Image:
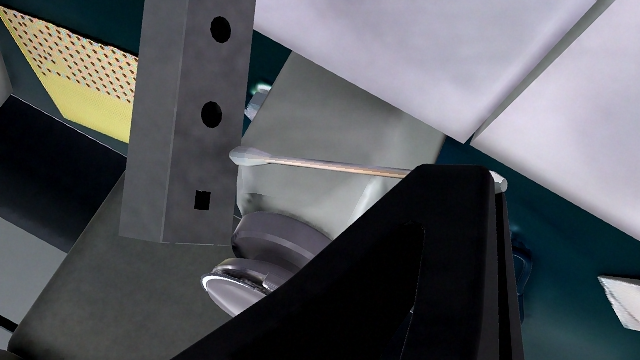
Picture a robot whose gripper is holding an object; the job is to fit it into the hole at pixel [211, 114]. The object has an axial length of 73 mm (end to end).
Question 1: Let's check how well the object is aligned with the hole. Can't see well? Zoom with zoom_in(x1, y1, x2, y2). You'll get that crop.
zoom_in(180, 70, 350, 240)
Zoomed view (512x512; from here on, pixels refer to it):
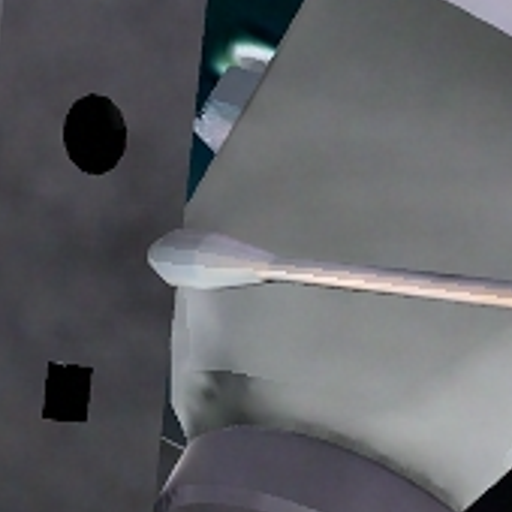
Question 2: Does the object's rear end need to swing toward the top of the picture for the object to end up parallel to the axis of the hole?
yes
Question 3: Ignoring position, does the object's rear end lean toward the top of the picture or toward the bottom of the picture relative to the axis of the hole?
down
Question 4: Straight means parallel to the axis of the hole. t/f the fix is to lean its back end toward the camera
false
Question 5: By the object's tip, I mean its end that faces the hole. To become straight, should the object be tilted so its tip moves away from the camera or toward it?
It should be tilted so its tip moves toward the camera.
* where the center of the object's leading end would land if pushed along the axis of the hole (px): [144, 254]
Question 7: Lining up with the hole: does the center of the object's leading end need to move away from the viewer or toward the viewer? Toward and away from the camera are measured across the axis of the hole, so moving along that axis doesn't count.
toward
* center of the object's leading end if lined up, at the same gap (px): [109, 134]
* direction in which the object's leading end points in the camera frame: [-0.71, -0.09, 0.70]
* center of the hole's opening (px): [95, 134]
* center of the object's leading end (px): [158, 255]
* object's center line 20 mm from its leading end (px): [331, 274]
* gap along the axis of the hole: 1.7 mm
